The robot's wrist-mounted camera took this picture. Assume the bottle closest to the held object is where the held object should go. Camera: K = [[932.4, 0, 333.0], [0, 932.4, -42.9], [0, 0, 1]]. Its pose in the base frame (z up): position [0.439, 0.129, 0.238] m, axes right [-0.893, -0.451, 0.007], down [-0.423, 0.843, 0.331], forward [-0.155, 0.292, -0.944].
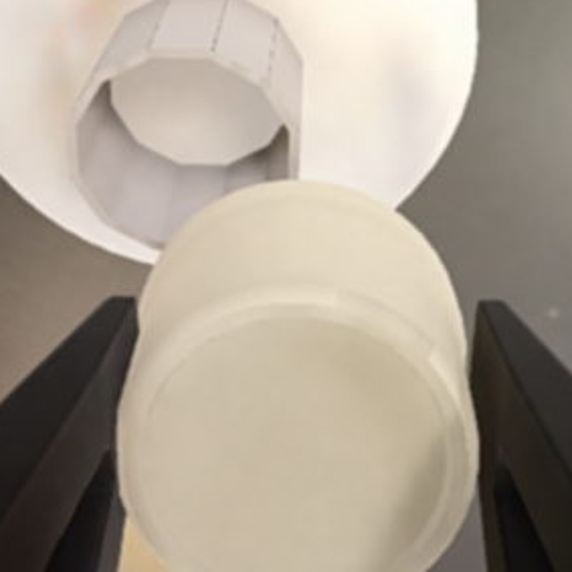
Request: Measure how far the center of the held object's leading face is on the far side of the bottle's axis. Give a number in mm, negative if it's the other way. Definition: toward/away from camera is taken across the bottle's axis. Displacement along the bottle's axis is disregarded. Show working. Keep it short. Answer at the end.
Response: Leading end at (300, 329), bottle at (183, 153)
Gap along the axis ≈ 15.9 mm
Pushed straight on, it lands at (303, 250)
Its miss has a component of 80.8 px to the far side
Scale that way ≈ 6.17 px/mm
Offset = 80.8 / 6.17 = 13.1 mm
=> 13.1
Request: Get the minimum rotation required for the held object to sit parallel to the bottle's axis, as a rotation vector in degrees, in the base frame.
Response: [-11, -5, 0]
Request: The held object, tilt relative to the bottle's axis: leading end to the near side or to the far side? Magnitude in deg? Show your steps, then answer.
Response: If it were straight, the held object would be seen about 41° from end-on
It's seen about 29° from end-on
Its tail end leans 41 - 29 = 12° to the near side, so its leading end points to the far side
=> 12° to the far side
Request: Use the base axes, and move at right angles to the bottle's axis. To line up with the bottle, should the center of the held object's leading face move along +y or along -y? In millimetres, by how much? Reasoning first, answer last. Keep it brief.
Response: Move right ≈ -18.4 mm, along [-0.95, -0.31, 0.00]
Move to the far side ≈ -13.1 mm, along [-0.31, 0.95, 0.00]
y: -18.4 × -0.31 + -13.1 × 0.95 = -6.7 mm
=> 6.7 mm -y
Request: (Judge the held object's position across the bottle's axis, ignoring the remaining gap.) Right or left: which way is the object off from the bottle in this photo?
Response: It's off to the right.
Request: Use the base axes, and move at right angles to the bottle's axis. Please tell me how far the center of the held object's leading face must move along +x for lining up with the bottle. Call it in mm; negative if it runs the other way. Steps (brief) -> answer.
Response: Move right ≈ -18.4 mm, along [-0.95, -0.31, 0.00]
Move to the far side ≈ -13.1 mm, along [-0.31, 0.95, 0.00]
x: -18.4 × -0.95 + -13.1 × -0.31 = 21.5 mm
=> 21.5
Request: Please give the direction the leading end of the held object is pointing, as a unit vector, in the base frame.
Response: [-0.09, 0.19, -0.98]
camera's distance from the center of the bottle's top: 13.1 cm
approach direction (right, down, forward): [-0.01, -0.33, 0.94]
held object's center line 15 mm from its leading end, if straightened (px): (297, 425)
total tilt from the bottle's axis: 12°
